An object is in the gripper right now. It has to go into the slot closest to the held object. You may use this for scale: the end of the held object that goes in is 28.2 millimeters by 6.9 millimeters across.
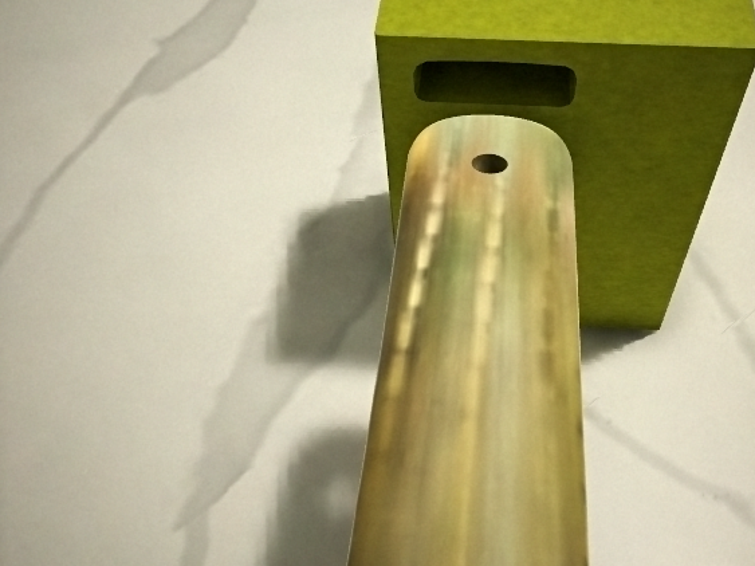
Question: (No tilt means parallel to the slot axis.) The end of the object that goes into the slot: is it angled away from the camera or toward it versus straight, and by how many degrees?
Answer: Away from the camera, 14°
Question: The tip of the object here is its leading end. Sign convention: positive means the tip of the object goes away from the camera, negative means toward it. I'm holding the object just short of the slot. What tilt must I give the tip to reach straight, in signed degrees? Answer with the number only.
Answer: -14
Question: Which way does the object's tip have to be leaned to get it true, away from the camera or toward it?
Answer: Toward
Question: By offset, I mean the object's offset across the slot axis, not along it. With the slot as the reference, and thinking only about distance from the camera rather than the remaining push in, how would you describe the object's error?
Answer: Closer to the camera than the target
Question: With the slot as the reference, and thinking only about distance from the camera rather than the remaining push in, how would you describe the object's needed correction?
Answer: Further from the camera
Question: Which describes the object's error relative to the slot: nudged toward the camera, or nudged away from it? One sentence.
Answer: It's nudged toward the camera.
